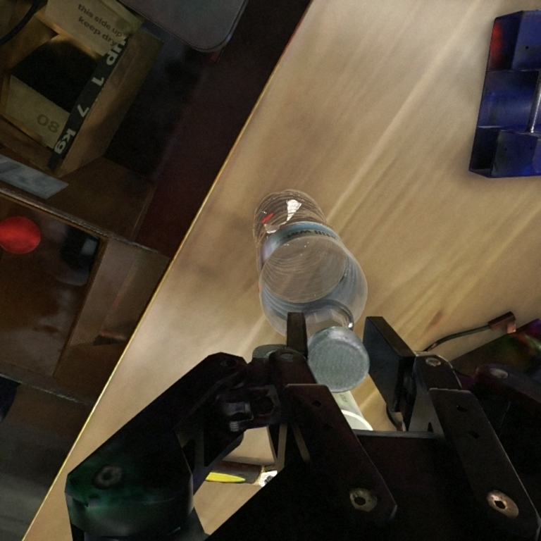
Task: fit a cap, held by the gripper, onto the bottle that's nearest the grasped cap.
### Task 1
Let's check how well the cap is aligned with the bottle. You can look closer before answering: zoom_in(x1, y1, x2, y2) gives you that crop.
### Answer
zoom_in(270, 280, 430, 440)
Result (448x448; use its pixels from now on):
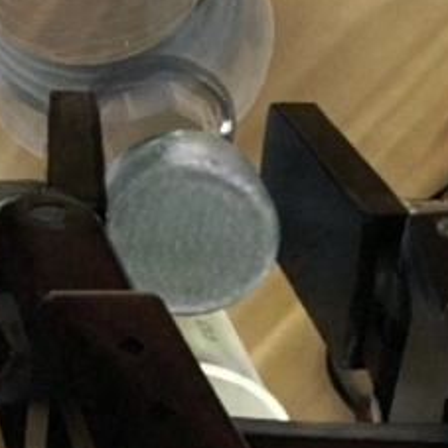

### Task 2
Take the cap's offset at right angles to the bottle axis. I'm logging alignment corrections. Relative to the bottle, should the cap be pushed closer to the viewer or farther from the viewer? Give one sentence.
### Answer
It should be pushed farther from the viewer.

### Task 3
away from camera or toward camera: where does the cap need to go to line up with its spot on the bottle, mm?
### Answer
away from camera, 7 mm

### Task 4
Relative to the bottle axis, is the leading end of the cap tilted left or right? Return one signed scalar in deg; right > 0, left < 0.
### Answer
1

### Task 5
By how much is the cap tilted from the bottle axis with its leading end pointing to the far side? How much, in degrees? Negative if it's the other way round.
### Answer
4

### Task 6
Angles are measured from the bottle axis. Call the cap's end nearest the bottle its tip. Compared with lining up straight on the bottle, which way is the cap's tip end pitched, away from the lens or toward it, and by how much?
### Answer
Away from the lens, 4°
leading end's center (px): [179, 206]
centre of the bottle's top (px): [163, 157]
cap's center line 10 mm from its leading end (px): [191, 244]
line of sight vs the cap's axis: 34 degrees
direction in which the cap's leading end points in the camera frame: [-0.02, -0.36, 0.93]
